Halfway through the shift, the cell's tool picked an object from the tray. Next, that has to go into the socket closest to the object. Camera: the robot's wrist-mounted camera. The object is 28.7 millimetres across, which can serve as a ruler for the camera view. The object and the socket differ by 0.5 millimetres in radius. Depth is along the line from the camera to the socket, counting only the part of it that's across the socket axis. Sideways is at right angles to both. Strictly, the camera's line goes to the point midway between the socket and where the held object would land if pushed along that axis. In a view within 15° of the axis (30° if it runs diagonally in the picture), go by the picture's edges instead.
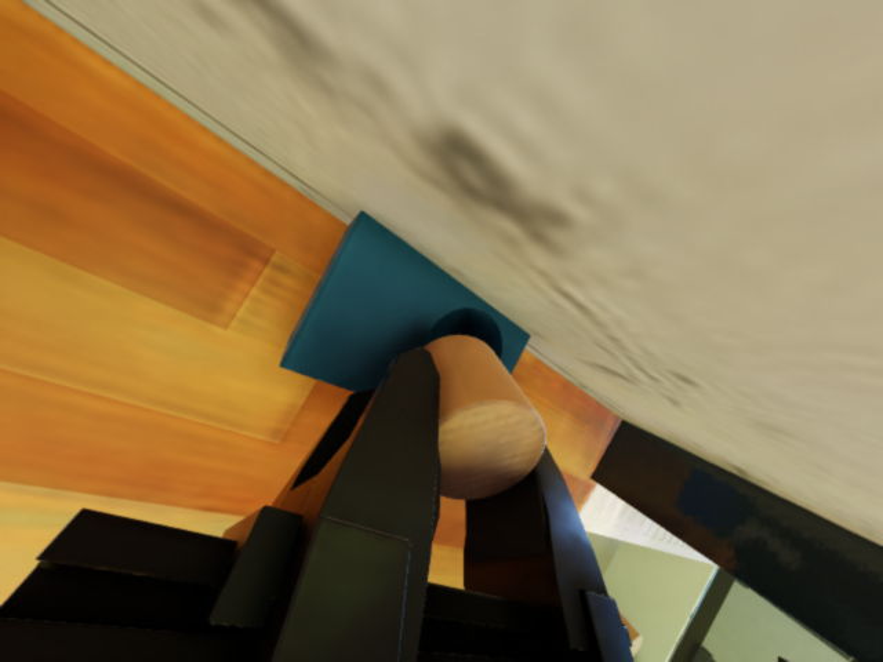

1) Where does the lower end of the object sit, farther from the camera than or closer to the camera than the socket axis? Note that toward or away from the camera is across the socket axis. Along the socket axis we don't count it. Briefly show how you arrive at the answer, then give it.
Leading end at [453, 376], socket at [464, 353]
Gap along the axis ≈ 5.4 mm
Pushed straight in, it lands at [445, 370]
Its miss has a component of 6.5 px closer to the camera
Scale that way ≈ 2.61 px/mm
Offset = 6.5 / 2.61 = 2.5 mm
Answer: closer
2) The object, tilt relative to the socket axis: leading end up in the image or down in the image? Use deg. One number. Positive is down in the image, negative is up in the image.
-18
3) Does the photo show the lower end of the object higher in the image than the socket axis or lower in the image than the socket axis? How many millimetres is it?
8.2 mm lower
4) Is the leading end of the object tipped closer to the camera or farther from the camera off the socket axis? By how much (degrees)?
3° farther
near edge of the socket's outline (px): [431, 329]
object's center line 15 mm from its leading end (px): [466, 410]
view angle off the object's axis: 37°
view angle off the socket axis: 34°
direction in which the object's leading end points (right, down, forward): [-0.18, -0.42, 0.89]
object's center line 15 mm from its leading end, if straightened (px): [479, 397]
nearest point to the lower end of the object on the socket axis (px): [473, 357]
